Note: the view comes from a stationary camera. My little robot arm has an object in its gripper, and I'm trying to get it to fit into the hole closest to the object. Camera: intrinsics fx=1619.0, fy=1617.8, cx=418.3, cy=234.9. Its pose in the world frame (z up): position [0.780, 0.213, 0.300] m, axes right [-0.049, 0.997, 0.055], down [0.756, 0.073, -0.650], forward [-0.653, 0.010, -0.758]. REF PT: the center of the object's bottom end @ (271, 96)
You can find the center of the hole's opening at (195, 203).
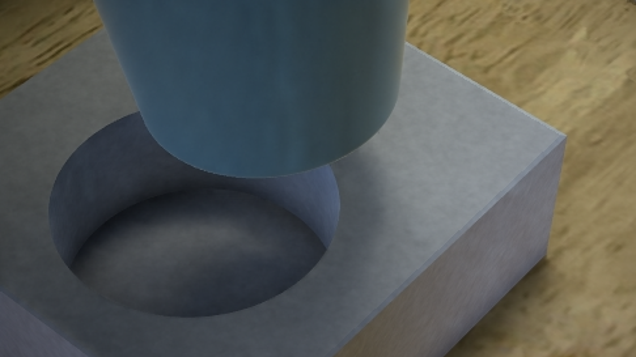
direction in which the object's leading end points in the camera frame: [0.05, 0.71, 0.70]

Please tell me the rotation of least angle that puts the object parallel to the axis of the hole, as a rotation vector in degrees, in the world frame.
[-6, 4, 0]
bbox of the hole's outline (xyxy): [48, 101, 339, 316]
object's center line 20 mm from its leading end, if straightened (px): (270, 23)
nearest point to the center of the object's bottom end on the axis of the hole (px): (189, 125)

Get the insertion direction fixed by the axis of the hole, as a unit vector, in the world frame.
[0.00, 0.00, -1.00]
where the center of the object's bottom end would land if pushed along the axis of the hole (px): (273, 174)
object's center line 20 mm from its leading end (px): (260, 18)

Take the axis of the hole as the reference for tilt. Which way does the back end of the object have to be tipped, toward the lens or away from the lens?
Toward the lens

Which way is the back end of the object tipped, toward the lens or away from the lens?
Away from the lens

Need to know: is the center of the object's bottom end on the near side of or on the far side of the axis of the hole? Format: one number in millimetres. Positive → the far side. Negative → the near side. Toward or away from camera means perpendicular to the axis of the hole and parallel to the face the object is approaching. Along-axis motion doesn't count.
+7.3

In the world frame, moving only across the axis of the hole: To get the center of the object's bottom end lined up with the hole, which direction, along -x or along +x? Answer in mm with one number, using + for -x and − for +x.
-9.8

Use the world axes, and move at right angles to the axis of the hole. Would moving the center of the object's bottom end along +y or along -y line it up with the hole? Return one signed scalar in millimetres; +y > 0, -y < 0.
-15.5

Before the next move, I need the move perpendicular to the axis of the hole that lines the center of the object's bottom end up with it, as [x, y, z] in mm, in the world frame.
[9.8, -15.5, 0.0]
